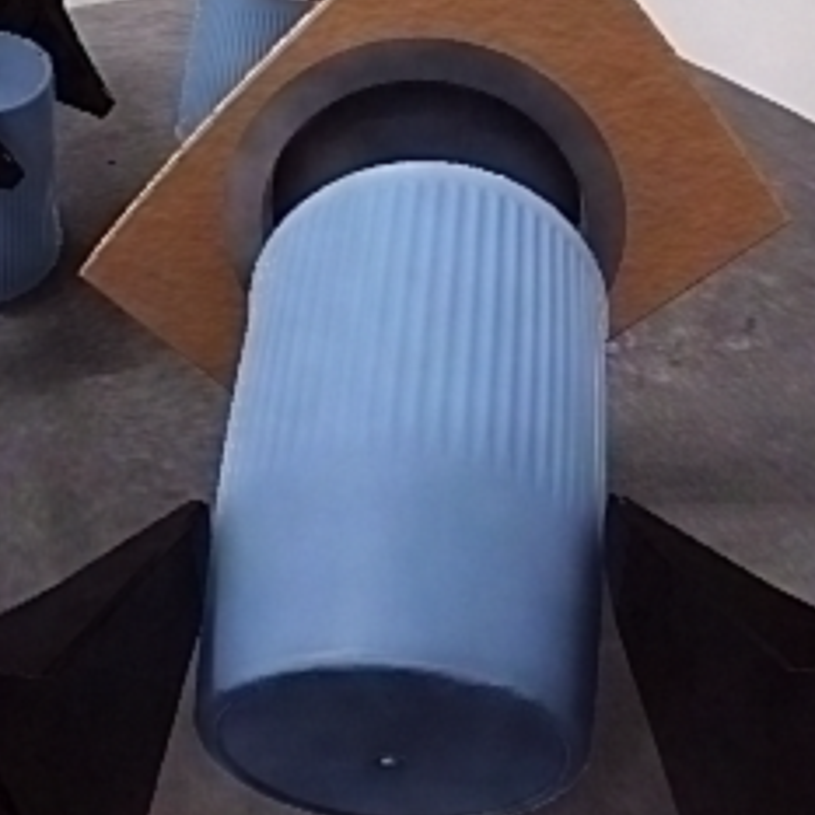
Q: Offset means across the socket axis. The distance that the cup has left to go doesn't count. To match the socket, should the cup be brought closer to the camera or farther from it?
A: Closer
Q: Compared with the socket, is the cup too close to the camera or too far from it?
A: Too far
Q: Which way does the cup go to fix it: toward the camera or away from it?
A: Toward the camera, 5.0 mm.
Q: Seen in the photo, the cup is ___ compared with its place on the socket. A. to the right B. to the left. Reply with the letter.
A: A
